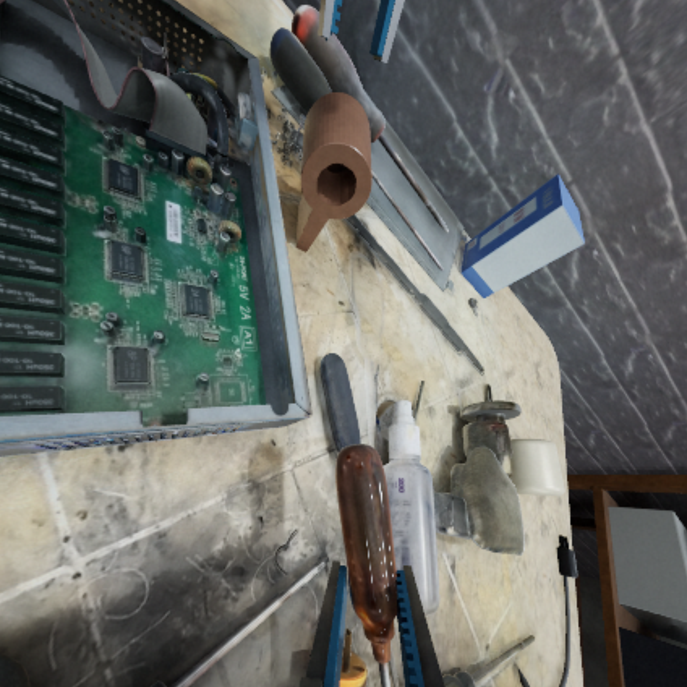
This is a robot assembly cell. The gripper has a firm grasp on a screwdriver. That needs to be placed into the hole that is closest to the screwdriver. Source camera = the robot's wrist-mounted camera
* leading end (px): (355, 444)
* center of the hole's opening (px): (336, 186)
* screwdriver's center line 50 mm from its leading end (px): (369, 552)
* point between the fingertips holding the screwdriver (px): (371, 581)
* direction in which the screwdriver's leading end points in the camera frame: [-0.11, -0.97, 0.23]
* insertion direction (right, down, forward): [0.01, -0.96, 0.27]
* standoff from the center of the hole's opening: 183.5 mm
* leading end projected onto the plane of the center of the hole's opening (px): (352, 179)

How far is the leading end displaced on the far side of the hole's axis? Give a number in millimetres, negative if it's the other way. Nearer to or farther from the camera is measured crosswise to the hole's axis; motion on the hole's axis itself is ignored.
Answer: -4.0

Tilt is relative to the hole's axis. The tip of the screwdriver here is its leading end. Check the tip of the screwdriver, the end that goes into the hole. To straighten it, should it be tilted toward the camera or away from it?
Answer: Away from it

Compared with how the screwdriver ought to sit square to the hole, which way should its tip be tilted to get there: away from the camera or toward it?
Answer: Away from the camera
